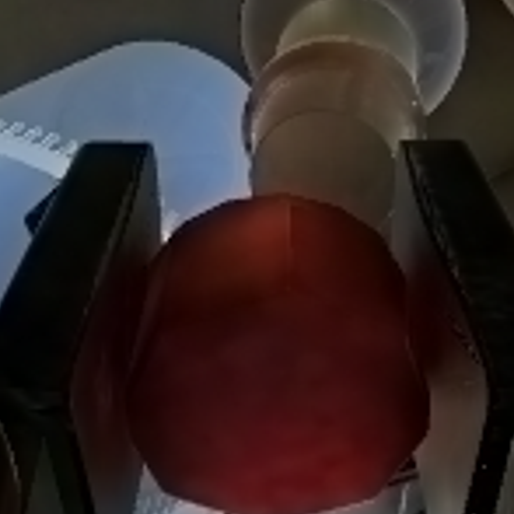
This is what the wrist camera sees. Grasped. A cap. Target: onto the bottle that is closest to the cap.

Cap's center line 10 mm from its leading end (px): (275, 385)
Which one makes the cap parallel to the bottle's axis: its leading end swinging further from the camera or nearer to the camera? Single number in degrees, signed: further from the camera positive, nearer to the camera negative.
3.3
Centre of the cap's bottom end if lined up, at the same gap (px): (298, 299)
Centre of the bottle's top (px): (324, 181)
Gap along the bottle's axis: 28.3 mm
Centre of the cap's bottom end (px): (274, 313)
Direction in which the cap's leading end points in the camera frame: [-0.01, -0.37, 0.93]
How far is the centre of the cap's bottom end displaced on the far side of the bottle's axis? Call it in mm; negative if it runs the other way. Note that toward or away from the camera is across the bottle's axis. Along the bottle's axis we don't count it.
2.0
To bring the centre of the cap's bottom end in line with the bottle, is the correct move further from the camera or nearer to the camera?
Nearer
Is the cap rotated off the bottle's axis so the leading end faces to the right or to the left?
Left
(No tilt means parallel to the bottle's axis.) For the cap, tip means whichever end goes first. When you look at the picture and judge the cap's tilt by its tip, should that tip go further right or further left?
The tip should go further right.
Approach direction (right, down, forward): [0.13, -0.29, 0.95]
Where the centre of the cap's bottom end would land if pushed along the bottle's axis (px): (305, 193)
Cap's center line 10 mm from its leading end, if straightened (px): (257, 376)
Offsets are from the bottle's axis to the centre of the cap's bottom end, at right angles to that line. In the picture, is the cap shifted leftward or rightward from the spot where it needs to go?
It's shifted leftward.
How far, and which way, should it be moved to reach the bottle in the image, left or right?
1.9 mm right
